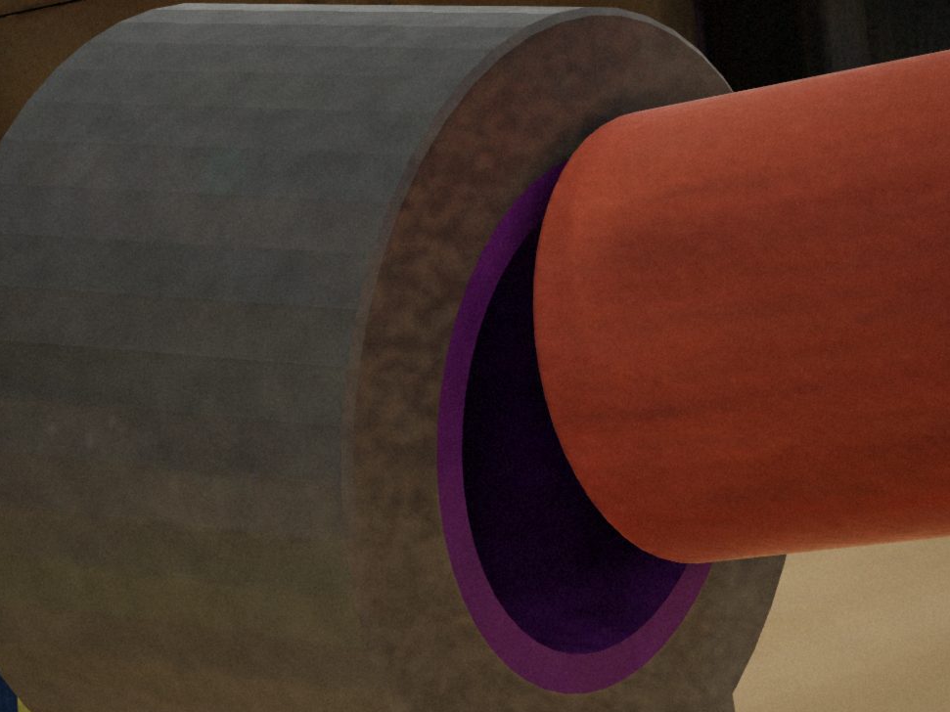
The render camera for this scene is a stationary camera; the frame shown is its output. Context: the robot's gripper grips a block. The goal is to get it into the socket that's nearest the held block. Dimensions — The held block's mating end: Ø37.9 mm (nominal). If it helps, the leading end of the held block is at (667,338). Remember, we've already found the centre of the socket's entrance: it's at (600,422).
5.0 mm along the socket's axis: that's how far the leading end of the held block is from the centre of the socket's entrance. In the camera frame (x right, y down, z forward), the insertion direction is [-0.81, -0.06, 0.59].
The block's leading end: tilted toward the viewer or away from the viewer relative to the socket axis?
Away
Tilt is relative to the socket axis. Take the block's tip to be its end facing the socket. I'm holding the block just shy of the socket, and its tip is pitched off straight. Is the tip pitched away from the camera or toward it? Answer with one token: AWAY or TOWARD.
AWAY
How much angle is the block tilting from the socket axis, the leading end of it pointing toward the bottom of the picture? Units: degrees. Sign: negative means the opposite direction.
10
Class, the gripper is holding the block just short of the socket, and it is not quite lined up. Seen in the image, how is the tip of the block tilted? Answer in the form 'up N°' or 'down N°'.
down 10°
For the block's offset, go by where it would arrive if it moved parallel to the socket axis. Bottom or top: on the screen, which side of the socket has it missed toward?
top
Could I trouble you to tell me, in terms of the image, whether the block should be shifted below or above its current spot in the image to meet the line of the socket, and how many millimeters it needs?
Below, 7.3 mm
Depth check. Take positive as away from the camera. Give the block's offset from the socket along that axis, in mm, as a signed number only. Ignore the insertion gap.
+1.5
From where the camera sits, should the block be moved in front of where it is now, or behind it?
in front
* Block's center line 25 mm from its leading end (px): (929,297)
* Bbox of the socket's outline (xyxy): [462, 189, 724, 653]
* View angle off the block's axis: 56 deg
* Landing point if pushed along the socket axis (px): (617,334)
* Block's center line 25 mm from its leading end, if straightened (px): (936,356)
